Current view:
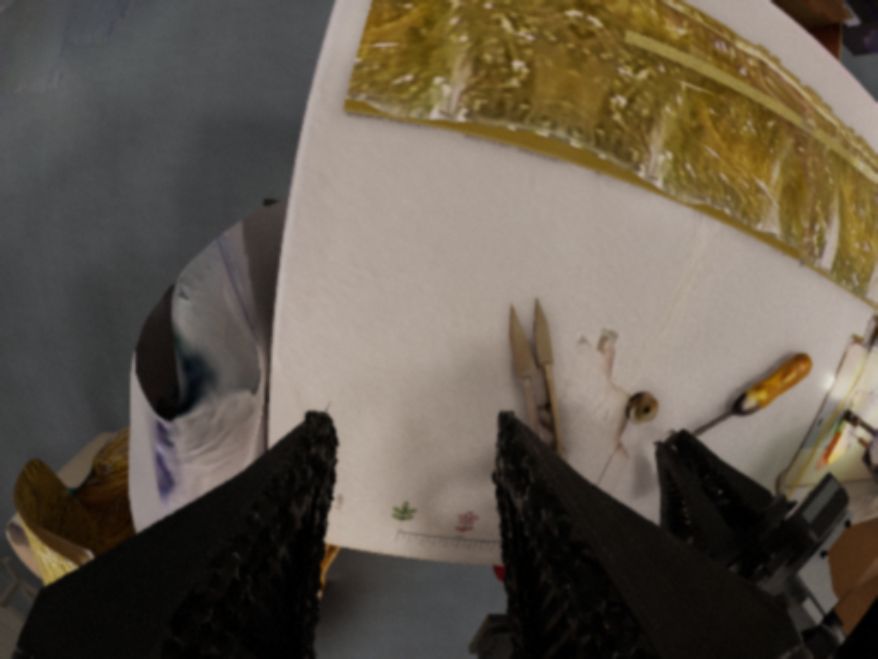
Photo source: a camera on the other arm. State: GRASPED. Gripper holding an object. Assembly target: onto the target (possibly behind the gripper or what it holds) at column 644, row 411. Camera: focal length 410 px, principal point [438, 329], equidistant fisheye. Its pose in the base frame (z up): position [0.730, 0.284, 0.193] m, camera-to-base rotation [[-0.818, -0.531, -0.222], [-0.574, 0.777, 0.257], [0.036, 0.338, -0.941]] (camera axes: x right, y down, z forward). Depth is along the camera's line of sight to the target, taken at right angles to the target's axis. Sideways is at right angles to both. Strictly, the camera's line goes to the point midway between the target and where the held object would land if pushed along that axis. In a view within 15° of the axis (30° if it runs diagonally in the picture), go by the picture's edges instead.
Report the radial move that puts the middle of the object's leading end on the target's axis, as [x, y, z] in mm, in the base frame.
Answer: [8.8, -2.4, 0.0]
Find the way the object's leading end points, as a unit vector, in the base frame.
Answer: [0.34, 0.03, -0.94]
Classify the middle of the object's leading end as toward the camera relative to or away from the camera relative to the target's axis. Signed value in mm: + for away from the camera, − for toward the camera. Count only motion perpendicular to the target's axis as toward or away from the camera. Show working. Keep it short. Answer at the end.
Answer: Leading end at [665, 438], target at [644, 411]
Gap along the axis ≈ 25.0 mm
Pushed straight on, it lands at [649, 419]
Its miss has a component of 8.9 px away from the camera
Scale that way ≈ 0.98 px/mm
Offset = 8.9 / 0.98 = 9.1 mm
=> +9.1
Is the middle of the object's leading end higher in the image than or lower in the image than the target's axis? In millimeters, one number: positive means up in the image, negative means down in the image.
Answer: -1.1
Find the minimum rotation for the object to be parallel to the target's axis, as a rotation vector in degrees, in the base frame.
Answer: [-2, 20, 0]
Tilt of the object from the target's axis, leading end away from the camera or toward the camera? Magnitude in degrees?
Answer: toward, 19 degrees
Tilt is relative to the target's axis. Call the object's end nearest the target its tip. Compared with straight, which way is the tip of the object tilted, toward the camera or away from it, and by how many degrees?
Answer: Toward the camera, 19°
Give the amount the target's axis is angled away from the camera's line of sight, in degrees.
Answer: 44 degrees
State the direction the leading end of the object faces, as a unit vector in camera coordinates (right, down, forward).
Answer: [-0.33, -0.47, 0.82]
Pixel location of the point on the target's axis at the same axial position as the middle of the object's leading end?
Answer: [661, 431]
